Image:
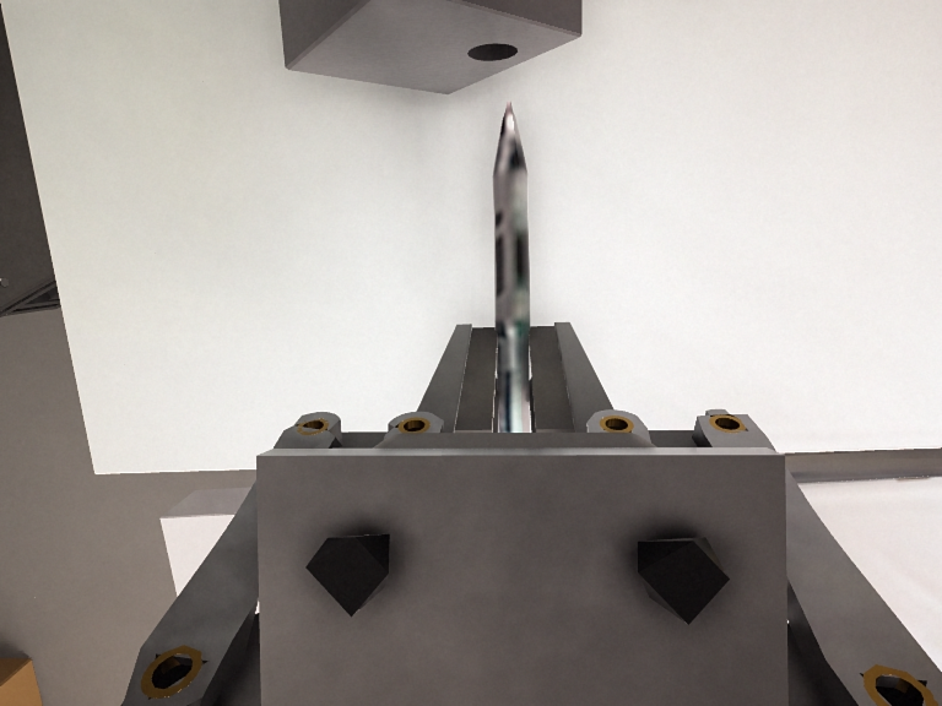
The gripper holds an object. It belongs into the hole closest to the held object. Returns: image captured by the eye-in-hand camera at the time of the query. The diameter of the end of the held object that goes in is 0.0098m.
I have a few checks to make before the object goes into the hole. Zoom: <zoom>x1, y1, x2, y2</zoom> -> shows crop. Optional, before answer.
<zoom>370, 10, 590, 230</zoom>
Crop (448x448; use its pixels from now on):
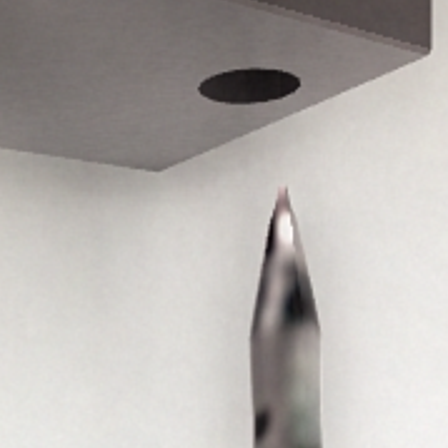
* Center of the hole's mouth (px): (249, 86)
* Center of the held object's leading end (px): (282, 186)
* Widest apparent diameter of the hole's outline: 103 px
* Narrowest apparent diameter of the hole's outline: 35 px
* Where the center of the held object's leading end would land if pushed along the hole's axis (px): (281, 112)
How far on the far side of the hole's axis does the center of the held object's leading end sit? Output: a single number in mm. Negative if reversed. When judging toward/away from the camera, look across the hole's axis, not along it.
10
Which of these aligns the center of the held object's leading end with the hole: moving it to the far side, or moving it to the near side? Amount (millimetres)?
10 mm to the near side
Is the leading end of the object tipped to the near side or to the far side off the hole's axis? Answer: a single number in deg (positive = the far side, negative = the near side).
0
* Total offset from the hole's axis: 11 mm
